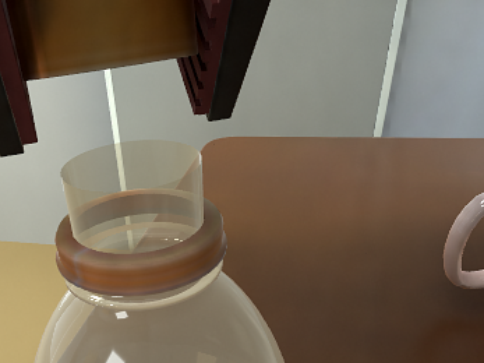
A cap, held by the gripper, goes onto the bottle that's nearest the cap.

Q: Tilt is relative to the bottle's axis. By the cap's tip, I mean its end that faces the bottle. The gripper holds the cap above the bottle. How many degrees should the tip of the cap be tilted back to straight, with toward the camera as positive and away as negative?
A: -9°
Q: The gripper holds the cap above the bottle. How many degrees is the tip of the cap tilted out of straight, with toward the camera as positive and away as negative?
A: +9°
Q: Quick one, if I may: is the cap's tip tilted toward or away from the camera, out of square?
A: Toward
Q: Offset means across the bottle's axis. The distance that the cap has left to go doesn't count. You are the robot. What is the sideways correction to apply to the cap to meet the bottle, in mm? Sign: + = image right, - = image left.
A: +2 mm
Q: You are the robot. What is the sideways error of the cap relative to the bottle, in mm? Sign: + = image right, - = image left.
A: -2 mm
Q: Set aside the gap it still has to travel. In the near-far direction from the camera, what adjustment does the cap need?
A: Move it nearer the camera.
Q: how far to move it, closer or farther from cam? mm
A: closer, 10 mm
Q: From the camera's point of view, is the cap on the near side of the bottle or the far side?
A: The far side.
